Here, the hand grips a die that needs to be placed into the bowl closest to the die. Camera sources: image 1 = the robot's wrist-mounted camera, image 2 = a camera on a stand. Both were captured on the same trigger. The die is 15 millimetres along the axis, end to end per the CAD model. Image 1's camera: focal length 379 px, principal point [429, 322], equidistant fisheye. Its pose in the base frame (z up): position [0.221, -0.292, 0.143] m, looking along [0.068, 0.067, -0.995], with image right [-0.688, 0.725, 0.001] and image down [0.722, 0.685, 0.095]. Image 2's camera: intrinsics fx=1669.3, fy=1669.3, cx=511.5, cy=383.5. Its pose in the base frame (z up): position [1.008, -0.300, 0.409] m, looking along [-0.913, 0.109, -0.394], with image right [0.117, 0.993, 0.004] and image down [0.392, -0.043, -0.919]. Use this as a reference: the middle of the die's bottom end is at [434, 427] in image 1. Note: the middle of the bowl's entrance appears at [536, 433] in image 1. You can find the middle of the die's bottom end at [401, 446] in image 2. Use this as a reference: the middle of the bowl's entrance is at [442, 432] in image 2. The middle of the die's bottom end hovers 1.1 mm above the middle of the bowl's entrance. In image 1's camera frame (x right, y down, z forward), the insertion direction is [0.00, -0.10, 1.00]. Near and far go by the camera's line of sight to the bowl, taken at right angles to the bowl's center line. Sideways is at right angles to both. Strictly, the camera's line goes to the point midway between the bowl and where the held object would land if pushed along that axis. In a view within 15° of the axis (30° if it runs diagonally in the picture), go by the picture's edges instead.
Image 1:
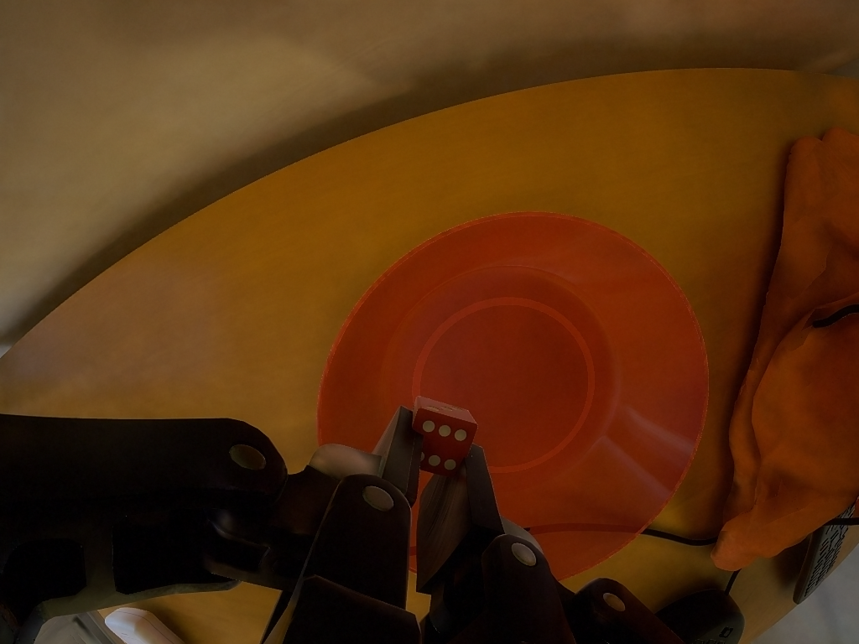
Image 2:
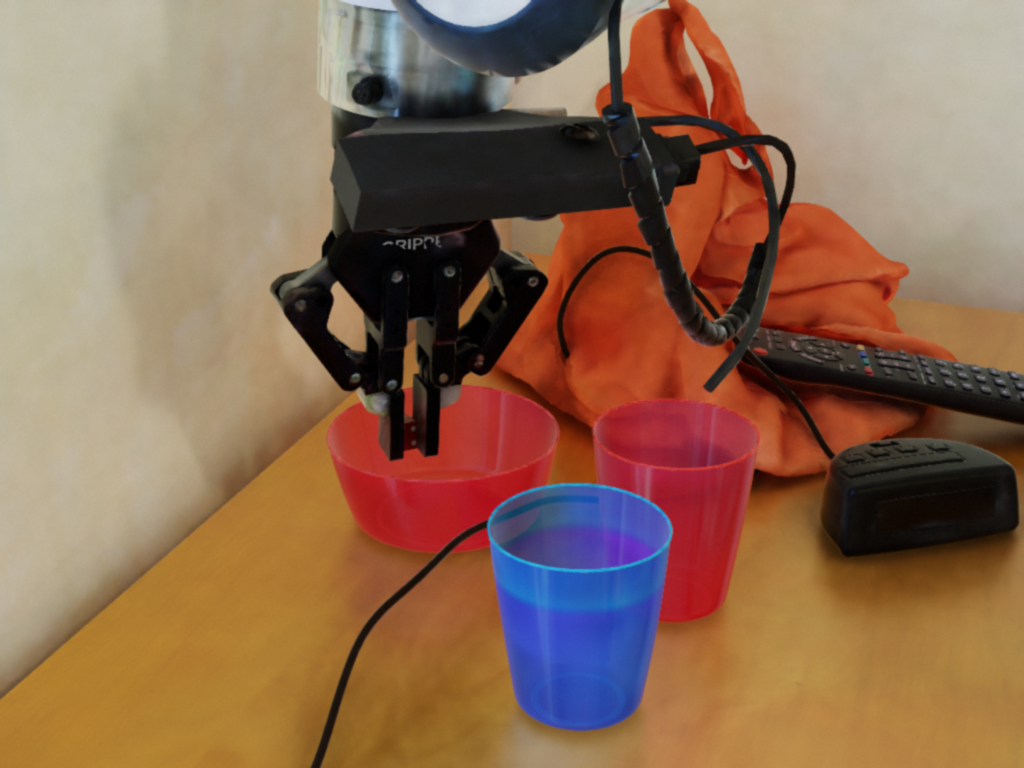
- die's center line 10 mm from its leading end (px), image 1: [437, 439]
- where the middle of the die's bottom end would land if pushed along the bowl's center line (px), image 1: [434, 426]

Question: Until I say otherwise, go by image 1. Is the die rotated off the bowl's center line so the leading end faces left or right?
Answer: left
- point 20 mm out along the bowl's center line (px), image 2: [442, 396]

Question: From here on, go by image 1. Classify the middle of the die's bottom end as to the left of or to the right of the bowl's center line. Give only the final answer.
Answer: left

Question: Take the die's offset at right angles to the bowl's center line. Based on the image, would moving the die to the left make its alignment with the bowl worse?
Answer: Yes
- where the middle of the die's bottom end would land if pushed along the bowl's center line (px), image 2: [401, 448]
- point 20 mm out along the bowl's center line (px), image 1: [558, 464]

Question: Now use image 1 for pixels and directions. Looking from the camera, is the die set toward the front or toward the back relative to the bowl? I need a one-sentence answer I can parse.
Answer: It is set toward the front.

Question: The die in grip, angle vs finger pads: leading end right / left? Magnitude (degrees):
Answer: 0.2 degrees right

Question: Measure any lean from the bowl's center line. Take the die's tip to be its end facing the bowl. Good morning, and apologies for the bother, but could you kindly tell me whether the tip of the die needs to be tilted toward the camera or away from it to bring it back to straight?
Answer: Toward

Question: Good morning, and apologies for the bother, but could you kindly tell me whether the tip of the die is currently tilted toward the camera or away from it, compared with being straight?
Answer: Away
